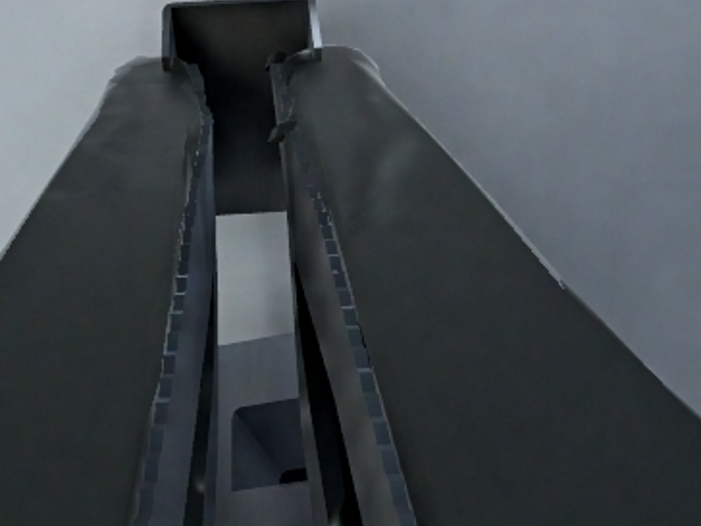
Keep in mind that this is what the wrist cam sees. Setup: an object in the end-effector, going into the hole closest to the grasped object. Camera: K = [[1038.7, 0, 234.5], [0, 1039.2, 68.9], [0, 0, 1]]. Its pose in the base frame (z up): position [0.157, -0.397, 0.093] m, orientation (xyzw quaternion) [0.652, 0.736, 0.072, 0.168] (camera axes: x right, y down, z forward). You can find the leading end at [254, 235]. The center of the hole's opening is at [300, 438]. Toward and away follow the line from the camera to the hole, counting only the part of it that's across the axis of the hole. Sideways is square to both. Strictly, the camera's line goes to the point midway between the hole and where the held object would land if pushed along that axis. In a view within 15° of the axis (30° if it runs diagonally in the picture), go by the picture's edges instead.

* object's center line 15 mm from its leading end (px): [244, 94]
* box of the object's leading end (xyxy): [191, 205, 320, 265]
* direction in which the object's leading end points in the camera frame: [0.05, 0.71, 0.70]
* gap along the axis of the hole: 14 mm
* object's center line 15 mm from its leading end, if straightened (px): [179, 105]
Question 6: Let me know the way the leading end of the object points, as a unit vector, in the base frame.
[0.90, 0.07, -0.43]
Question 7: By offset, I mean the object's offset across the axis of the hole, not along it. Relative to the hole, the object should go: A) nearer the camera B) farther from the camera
A
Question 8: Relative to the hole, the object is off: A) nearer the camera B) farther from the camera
B
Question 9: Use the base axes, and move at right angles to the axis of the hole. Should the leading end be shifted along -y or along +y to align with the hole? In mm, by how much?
1 mm +y
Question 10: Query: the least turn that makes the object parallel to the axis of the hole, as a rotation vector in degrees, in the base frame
[7, 4, 15]
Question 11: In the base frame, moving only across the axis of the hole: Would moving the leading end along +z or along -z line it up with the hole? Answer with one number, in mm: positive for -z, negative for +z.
-8
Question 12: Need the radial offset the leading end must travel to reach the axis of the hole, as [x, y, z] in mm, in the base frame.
[4.4, 0.6, 8.2]
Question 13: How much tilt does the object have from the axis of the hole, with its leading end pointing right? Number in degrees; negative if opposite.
-15
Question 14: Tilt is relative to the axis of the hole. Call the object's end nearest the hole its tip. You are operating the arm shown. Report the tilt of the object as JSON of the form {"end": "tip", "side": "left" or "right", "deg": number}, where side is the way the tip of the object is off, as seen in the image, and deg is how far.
{"end": "tip", "side": "left", "deg": 15}
